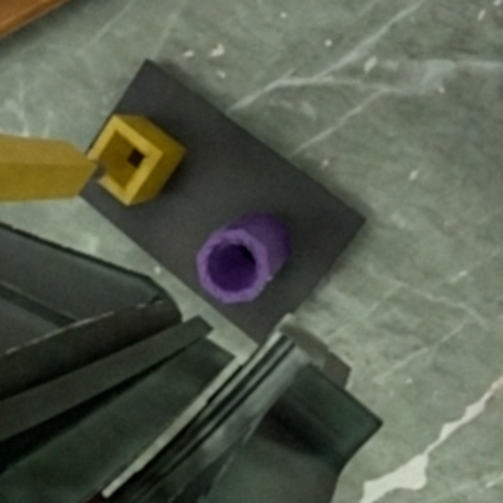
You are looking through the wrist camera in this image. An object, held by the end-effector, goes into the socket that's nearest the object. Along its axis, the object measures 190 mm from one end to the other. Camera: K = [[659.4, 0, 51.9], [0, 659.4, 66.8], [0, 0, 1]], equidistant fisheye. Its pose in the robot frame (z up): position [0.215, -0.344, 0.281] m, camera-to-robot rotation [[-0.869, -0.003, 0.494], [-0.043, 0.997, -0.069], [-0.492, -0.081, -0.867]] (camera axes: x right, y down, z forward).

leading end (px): x=99, y=170
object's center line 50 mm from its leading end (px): x=28, y=168
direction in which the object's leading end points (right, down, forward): [0.49, 0.14, 0.86]
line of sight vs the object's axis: 25 degrees
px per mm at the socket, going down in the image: 2.5
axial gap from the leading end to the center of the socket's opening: 2.17 cm
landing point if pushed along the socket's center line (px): x=122, y=167
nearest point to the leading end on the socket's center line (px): x=96, y=162

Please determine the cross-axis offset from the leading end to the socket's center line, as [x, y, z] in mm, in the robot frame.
[1.2, -2.7, 0.0]

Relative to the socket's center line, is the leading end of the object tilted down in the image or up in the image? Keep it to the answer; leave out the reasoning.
down

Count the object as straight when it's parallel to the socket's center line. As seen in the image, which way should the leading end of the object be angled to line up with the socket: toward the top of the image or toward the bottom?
top

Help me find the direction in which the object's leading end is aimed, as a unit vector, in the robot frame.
[0.00, 0.06, -1.00]

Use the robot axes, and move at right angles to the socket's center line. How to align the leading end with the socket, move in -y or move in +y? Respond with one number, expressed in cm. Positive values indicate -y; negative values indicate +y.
0.27

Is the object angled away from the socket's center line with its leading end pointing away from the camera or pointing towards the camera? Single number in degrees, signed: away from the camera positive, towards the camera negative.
1

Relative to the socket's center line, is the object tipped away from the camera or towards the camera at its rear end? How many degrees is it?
towards, 1 degree

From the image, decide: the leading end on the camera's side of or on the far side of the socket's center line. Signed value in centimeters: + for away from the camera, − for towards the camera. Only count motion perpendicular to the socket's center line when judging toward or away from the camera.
-0.07
